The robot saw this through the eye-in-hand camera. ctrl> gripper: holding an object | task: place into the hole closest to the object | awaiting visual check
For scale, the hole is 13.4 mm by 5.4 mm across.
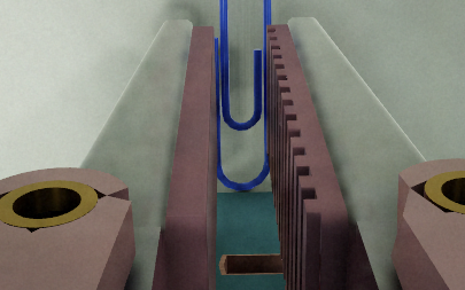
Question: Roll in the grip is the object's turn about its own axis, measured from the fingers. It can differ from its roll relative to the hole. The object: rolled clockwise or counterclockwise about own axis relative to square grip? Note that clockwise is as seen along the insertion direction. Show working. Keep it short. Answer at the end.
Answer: Across its leading end, its midline runs from (222, 192) to (264, 188)
Square in the fingers, that would run from (221, 190) to (265, 189)
So it's rolled about 11° counterclockwise
So: Counterclockwise
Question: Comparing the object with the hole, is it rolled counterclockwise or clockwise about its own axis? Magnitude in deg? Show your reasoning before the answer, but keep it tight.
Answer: Across its leading end, its midline runs from (222, 192) to (264, 188)
Matched to the hole, that would run from (221, 190) to (265, 189)
So it's rolled about 12° counterclockwise
So: Counterclockwise, 12°
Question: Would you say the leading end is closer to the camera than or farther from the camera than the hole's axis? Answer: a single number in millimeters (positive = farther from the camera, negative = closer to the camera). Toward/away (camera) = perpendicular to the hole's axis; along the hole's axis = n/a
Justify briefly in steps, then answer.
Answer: Leading end at (243, 190), hole at (267, 263)
Gap along the axis ≈ 11.3 mm
Pushed straight in, it lands at (244, 255)
Its miss has a component of 8.3 px farther from the camera
Scale that way ≈ 3.26 px/mm
Offset = 8.3 / 3.26 = 2.5 mm
So: 2.5
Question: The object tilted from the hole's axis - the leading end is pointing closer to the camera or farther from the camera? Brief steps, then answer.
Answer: Leading end at (243, 190)
20 mm back along its center line: (241, 60)
If it were straight, that would be at (241, 62)
The difference has a component of 2.2 px farther from the camera
At about 1.81 px/mm, that's 2.2 / 1.81 = 1.2 mm
Its rear end leans asin(1.2 / 20) = 3° that way, so its leading end points closer to the camera
So: Closer
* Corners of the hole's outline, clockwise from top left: (223, 255), (309, 254), (312, 272), (223, 273)
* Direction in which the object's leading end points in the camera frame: [0.02, 0.96, 0.28]
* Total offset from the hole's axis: 4.3 mm
